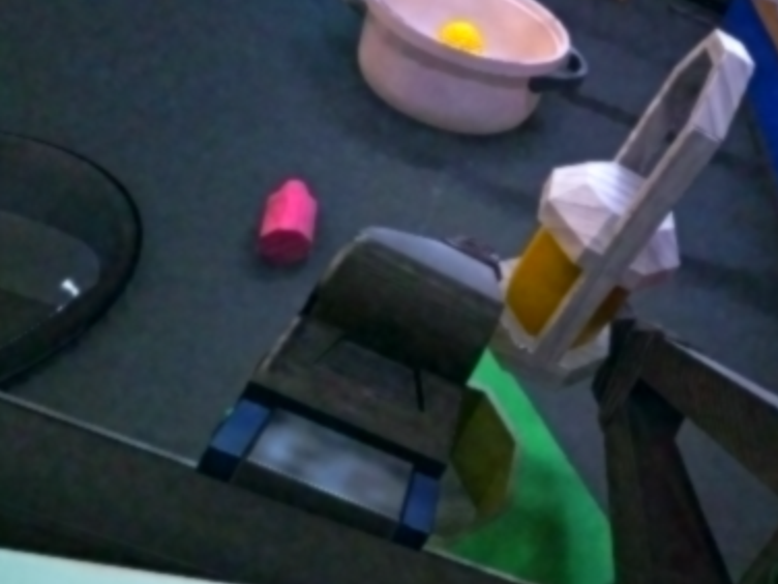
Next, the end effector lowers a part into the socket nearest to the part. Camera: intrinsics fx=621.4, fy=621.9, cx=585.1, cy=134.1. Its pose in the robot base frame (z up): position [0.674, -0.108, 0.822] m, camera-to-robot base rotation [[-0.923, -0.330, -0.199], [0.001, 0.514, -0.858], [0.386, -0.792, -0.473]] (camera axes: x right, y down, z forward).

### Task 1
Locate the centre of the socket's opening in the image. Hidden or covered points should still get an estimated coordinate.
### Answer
(437, 447)
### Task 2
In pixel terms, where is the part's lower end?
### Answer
(535, 330)
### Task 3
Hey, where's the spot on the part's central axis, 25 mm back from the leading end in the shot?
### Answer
(589, 253)
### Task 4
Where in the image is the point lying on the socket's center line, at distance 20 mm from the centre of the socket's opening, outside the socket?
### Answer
(462, 395)
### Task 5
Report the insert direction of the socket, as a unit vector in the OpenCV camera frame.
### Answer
[-0.39, 0.79, 0.47]
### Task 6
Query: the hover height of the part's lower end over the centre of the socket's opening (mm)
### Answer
29.9
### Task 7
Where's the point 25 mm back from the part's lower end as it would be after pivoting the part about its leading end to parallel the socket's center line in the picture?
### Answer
(577, 253)
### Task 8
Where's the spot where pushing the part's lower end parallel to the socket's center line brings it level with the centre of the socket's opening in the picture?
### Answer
(494, 406)
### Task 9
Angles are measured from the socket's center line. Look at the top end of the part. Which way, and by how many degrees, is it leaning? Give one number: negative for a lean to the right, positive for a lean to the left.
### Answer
-5.5°
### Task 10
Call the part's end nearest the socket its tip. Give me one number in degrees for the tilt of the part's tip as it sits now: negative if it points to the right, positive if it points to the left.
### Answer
+5.5°
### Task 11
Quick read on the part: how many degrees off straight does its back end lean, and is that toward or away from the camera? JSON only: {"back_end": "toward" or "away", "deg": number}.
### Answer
{"back_end": "away", "deg": 5.0}
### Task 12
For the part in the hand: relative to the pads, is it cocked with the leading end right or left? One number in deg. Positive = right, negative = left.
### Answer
0.4
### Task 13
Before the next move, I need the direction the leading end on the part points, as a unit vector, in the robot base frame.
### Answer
[0.12, 0.06, -0.99]
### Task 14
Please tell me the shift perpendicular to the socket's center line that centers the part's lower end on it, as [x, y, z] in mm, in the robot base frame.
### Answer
[11.9, 13.7, 0.0]
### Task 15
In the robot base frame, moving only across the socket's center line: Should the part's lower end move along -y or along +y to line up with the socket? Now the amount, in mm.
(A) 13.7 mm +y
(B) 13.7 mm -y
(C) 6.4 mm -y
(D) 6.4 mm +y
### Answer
A
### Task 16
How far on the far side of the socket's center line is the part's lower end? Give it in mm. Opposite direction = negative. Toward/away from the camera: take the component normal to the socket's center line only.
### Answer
16.4
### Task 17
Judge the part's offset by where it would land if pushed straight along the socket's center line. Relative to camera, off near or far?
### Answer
Far
